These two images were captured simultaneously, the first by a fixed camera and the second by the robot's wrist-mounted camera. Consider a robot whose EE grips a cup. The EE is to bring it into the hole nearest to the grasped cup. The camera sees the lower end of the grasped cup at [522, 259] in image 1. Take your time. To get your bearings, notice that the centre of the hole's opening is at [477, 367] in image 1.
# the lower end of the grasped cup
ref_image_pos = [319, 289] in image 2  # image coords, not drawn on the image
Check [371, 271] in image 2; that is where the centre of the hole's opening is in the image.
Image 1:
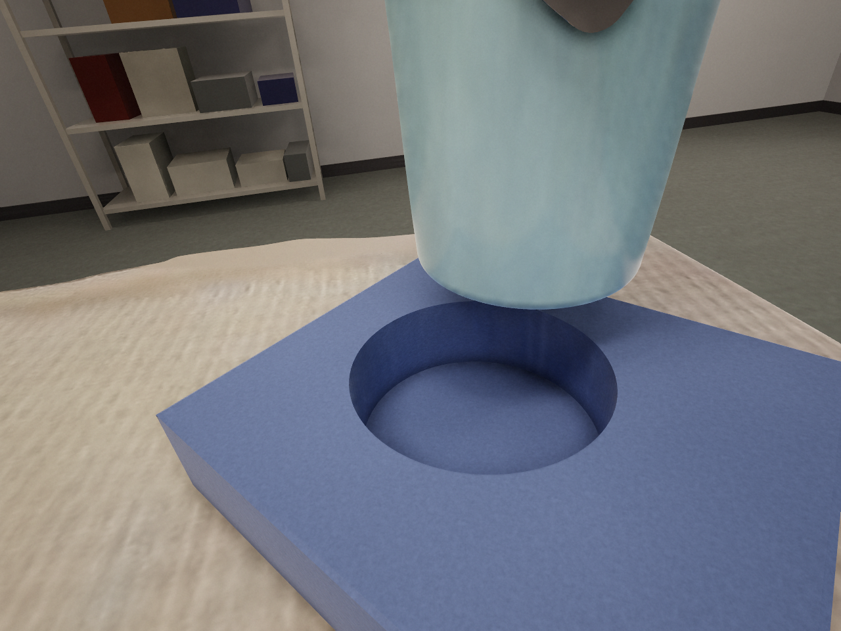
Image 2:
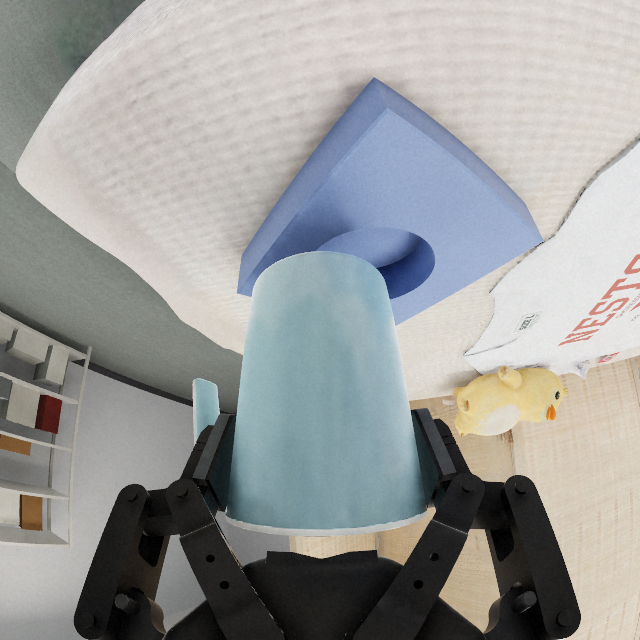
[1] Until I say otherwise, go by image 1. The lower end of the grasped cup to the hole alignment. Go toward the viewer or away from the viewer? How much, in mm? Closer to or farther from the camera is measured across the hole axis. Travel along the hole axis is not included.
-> toward, 30 mm
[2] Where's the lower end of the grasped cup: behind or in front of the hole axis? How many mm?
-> behind, 30 mm
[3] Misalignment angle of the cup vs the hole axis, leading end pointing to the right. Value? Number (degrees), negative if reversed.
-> -1
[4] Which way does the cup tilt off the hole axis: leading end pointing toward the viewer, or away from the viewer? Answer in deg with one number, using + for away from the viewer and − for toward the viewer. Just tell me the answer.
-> 0
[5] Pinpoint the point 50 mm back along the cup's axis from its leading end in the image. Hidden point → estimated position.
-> [535, 81]
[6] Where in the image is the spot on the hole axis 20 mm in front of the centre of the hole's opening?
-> [477, 309]
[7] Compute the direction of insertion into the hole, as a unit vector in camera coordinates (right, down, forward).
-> [0.07, 0.84, 0.54]
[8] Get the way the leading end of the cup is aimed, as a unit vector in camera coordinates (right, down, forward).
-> [0.06, 0.83, 0.55]
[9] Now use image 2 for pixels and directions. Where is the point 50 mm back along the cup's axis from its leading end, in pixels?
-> [322, 388]
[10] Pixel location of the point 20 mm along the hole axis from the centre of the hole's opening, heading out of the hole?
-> [374, 302]
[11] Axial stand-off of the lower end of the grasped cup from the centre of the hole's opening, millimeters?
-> 20 mm
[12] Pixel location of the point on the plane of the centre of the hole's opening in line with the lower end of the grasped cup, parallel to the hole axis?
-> [318, 257]
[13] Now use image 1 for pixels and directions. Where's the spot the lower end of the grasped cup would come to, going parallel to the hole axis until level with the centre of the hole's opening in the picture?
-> [520, 312]
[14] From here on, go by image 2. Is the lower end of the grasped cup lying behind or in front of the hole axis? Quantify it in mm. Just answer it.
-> in front, 17 mm
